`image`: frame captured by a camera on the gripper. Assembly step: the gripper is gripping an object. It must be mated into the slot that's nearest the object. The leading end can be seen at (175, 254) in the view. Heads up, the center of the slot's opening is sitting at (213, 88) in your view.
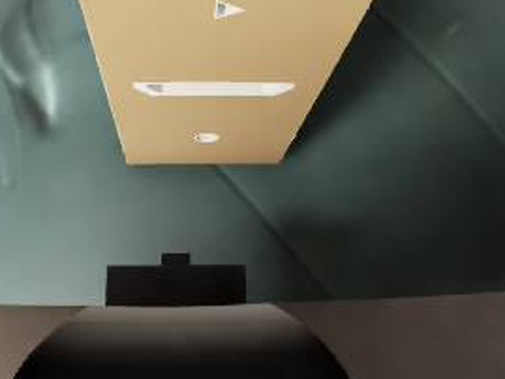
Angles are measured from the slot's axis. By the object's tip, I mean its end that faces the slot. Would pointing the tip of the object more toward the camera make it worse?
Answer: No
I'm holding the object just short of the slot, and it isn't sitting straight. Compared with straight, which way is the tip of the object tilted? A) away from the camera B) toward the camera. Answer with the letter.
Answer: A
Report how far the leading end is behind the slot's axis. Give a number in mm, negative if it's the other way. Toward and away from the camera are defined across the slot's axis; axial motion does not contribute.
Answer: -0.7
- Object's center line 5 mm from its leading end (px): (176, 277)
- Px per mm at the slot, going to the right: 4.3
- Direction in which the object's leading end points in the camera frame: [0.01, -0.94, 0.34]
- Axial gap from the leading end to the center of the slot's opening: 38.3 mm
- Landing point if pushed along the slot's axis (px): (174, 88)
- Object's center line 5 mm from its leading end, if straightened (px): (176, 278)
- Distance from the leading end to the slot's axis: 9.1 mm
